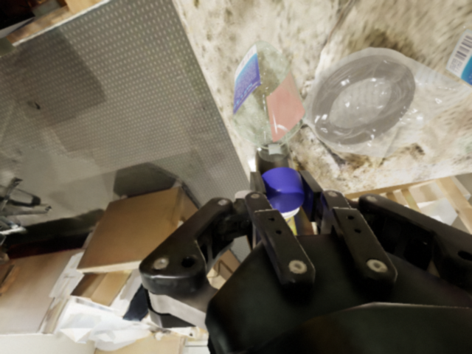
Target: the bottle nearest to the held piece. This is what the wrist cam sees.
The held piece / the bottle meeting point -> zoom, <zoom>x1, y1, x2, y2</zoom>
<zoom>210, 110, 330, 230</zoom>
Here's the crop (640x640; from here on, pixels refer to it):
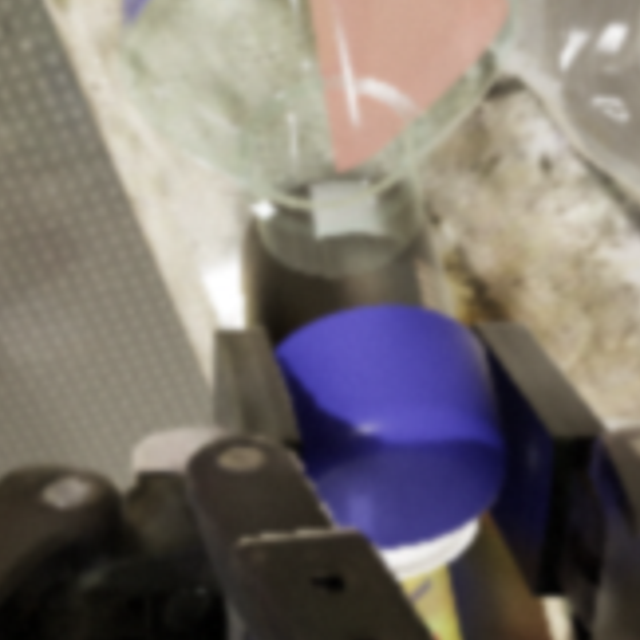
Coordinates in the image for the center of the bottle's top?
(340, 217)
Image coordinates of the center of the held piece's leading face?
(370, 379)
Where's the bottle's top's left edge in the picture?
(258, 231)
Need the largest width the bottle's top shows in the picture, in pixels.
168 px
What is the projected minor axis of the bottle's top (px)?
124 px
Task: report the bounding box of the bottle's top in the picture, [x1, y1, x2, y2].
[258, 151, 424, 277]
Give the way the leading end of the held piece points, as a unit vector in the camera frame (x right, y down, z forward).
[-0.02, -0.76, 0.64]
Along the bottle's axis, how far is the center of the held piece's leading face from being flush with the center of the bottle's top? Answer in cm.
3.23 cm
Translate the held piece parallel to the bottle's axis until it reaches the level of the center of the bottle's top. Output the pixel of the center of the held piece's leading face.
(346, 226)
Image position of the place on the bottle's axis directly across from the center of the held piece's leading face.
(364, 370)
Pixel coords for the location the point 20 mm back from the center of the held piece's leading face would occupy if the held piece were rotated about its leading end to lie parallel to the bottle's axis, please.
(388, 496)
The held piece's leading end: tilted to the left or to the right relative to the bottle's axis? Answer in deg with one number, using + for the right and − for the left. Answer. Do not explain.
-1
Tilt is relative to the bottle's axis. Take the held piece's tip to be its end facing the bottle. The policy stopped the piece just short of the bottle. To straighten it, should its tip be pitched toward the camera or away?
Its tip should be pitched away from the camera.
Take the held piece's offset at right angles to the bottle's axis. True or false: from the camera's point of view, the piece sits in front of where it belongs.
False
